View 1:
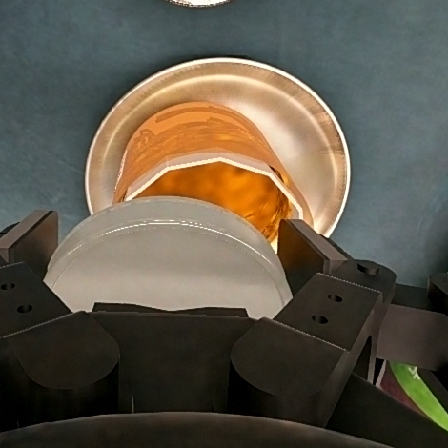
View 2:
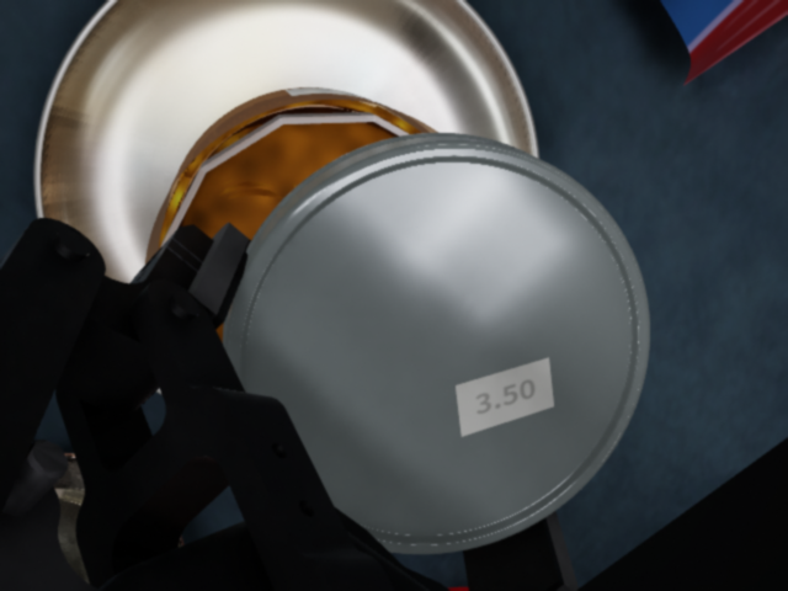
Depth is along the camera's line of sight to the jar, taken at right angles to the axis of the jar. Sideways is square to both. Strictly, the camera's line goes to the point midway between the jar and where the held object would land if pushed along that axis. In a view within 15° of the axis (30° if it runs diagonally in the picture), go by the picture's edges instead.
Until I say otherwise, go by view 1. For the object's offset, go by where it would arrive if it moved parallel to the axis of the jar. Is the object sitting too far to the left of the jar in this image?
Yes
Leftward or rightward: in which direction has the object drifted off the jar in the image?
Leftward
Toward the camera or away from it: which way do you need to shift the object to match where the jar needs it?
Toward
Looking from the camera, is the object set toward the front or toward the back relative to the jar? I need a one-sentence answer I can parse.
It is set toward the back.
